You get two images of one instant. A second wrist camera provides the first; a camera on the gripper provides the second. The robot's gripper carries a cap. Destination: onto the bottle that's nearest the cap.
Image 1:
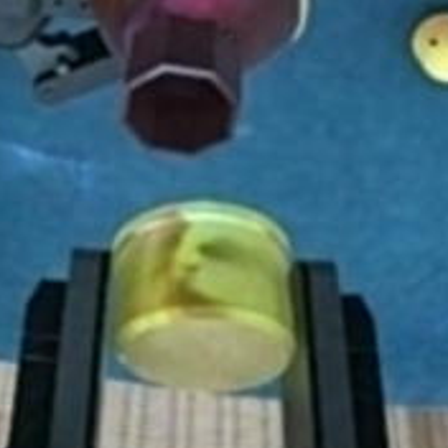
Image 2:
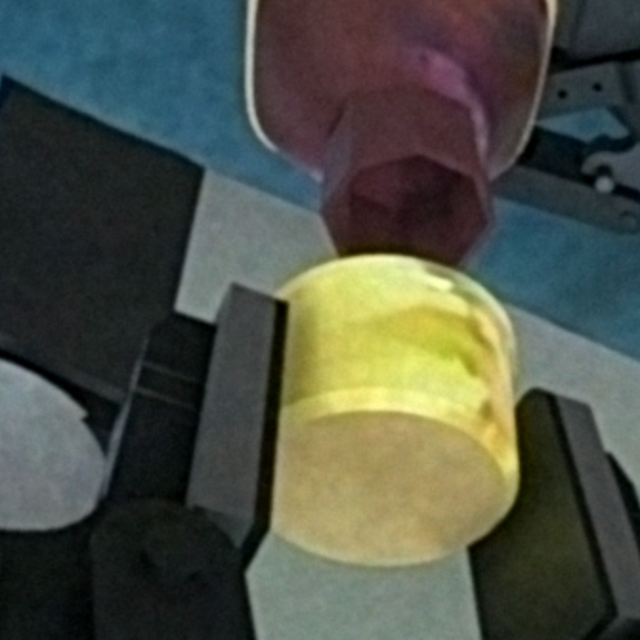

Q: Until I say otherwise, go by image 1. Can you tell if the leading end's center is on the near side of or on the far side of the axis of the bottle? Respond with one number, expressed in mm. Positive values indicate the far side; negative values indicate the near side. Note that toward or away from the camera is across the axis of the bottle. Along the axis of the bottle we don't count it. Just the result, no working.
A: +3.4
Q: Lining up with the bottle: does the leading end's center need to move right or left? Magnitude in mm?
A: left, 6.1 mm
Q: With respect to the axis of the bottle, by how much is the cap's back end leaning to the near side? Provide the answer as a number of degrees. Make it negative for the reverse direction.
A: -1.5
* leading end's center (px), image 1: (201, 253)
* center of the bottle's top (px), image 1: (179, 113)
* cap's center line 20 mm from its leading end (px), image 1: (202, 345)
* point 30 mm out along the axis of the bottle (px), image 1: (170, 220)
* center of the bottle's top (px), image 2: (409, 220)
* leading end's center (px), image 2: (384, 355)
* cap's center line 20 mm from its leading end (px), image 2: (381, 478)
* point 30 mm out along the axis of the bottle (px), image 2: (417, 357)
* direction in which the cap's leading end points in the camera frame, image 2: [0.00, -0.61, 0.79]
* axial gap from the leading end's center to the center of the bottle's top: 34.9 mm
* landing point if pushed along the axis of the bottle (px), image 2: (380, 192)
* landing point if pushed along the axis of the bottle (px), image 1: (206, 126)
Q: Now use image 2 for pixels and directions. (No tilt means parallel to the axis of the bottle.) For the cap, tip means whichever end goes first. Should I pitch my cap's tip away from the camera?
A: No.
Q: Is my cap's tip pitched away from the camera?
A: Yes.
